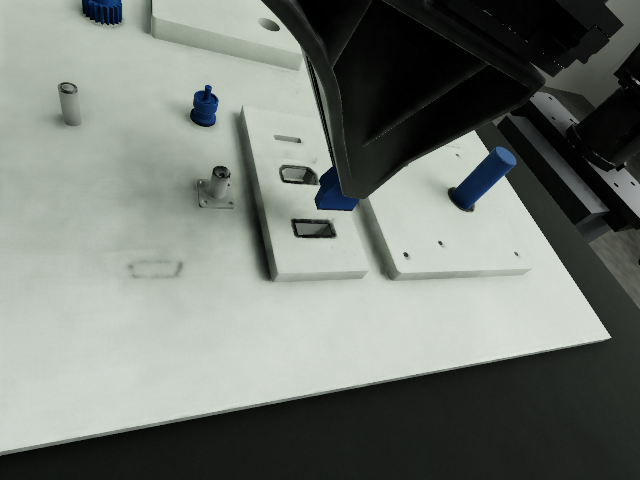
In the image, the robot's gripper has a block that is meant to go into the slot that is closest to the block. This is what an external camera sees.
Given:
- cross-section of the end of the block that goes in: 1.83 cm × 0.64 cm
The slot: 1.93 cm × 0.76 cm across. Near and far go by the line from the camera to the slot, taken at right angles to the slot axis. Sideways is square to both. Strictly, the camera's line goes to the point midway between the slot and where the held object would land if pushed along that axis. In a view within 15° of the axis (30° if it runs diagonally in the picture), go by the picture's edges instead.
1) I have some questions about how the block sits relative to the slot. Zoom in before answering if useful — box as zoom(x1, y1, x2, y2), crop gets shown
zoom(270, 150, 370, 250)
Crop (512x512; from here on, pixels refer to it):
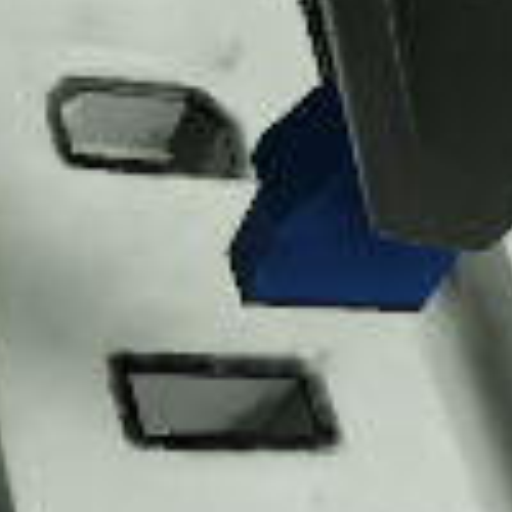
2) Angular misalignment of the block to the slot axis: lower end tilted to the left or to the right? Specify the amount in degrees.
Right, 2 deg
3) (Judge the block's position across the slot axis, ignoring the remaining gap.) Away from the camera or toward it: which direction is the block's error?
Away from the camera.
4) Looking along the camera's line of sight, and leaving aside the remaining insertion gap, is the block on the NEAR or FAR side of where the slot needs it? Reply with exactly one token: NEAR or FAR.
FAR
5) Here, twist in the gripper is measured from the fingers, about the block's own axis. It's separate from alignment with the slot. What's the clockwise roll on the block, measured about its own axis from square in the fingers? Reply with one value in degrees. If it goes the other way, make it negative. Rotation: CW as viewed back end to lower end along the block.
2
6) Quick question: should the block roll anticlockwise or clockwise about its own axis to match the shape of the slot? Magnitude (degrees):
Anticlockwise, 1 deg
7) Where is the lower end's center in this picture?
(324, 282)
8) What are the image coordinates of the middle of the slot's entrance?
(226, 403)
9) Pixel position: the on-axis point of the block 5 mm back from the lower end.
(345, 246)
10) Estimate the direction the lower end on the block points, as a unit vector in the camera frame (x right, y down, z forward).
[-0.34, 0.57, 0.74]
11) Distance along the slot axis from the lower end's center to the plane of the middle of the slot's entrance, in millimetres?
19.0 mm
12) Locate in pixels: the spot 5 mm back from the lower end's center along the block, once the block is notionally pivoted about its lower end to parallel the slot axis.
(346, 247)
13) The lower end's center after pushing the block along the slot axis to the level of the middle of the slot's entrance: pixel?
(248, 403)
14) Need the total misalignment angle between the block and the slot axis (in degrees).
2 deg
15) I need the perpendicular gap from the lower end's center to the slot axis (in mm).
2.4 mm
